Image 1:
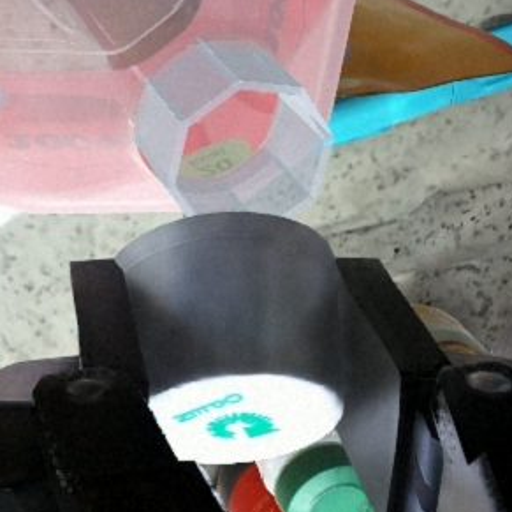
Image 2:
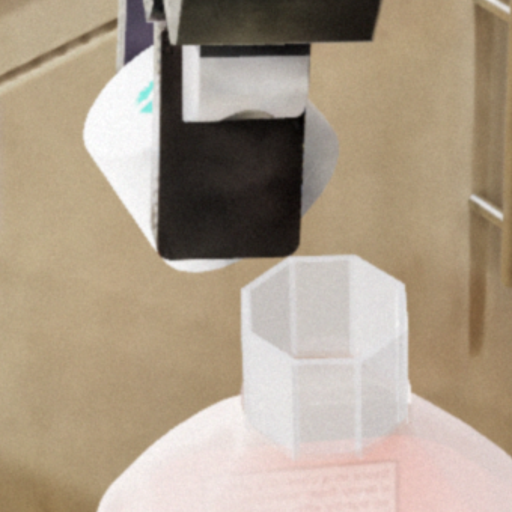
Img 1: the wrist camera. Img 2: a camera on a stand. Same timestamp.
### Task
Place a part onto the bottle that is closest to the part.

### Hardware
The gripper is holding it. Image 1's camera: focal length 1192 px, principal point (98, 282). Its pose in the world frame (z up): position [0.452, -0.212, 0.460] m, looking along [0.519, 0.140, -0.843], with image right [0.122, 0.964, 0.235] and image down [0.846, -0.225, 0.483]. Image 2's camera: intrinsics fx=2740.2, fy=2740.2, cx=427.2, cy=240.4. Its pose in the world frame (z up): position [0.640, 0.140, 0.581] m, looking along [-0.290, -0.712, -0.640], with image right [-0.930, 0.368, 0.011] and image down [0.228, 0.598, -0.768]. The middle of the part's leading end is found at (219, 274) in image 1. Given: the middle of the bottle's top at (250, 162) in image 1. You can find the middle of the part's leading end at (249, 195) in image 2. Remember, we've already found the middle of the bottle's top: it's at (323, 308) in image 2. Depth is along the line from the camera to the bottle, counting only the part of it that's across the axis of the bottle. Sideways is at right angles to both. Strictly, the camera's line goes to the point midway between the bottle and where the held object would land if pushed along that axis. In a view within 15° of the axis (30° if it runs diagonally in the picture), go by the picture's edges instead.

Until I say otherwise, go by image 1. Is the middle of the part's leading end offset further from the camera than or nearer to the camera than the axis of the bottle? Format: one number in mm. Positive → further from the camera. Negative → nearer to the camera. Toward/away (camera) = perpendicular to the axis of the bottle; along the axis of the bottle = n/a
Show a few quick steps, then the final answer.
Image 1: leading end at (219, 274), bottle at (250, 162)
Image 2: leading end at (249, 195), bottle at (323, 308)
Let g be the gap along the axis, d the offset away from image 1's camera, and s the offset to the right in image 1
s ≈ -13.5 mm
In image 1 it looks 9.2 mm out along the axis: 0.53 g + 0.85 d + 0.06 s = 9.2
In image 2 it looks 17.5 mm out along the axis: 0.75 g - 0.49 d - 0.44 s = 17.5
Solving: g = 16.4 mm, d = 1.5 mm
Final answer: 1.5
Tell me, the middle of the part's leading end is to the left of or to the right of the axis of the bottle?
left
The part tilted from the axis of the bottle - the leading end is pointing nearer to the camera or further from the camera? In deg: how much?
nearer, 19°
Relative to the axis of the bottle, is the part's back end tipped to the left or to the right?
left
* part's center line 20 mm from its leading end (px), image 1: (232, 400)
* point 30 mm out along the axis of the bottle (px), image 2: (321, 155)
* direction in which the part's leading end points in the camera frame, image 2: [0.51, 0.69, 0.52]
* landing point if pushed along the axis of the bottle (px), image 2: (252, 276)
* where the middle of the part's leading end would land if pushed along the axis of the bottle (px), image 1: (185, 223)
